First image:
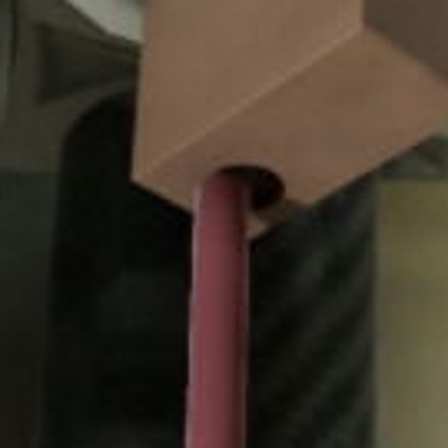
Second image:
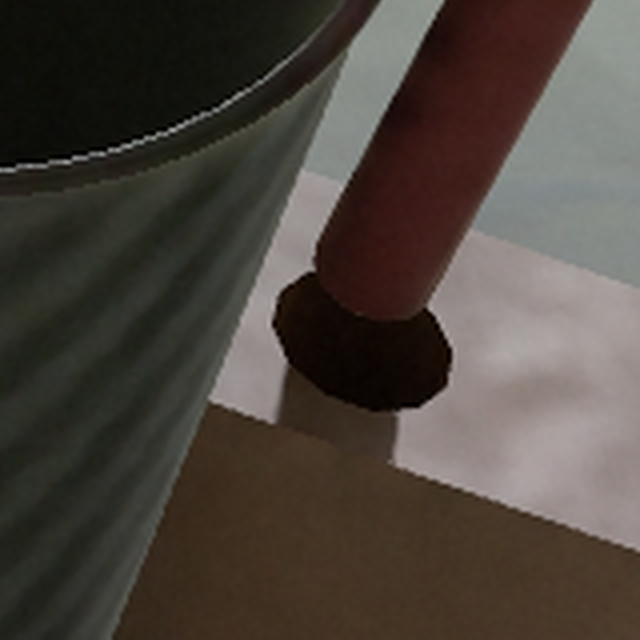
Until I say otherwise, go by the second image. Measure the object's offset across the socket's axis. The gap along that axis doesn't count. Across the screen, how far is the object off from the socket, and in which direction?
1 mm to the left
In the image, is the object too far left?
Yes
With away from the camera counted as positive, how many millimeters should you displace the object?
-4 mm
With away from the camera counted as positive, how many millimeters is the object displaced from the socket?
4 mm
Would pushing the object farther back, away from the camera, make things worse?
Yes
